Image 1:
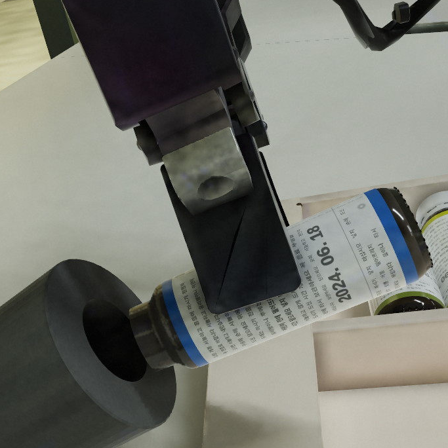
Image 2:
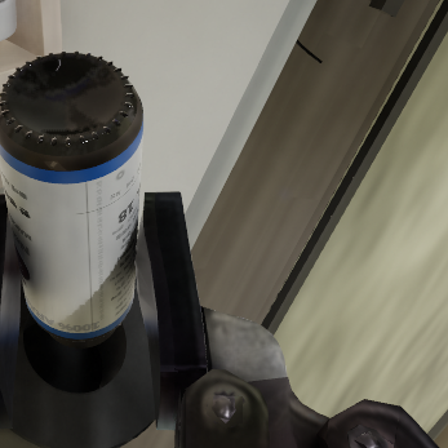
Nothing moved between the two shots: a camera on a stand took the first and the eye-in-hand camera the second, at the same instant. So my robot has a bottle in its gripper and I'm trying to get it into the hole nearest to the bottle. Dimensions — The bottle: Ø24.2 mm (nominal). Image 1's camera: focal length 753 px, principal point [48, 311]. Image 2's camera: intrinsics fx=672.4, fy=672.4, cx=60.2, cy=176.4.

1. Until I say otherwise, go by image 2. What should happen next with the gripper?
Tilt the bottle's back end 15° right and 8° down in the image, pivoting on its leading end. Shift the bottle 0.004 m down in the image. Then push it straight in.
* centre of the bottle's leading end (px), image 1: [144, 339]
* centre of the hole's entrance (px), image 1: [115, 339]
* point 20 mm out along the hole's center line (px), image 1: [172, 303]
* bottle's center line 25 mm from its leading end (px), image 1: [233, 302]
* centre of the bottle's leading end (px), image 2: [80, 311]
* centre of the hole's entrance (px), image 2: [75, 339]
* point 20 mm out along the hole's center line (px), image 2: [96, 310]
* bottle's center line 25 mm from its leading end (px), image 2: [76, 253]
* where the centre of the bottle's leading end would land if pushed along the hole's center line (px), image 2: [73, 322]
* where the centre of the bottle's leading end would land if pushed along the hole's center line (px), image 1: [123, 352]
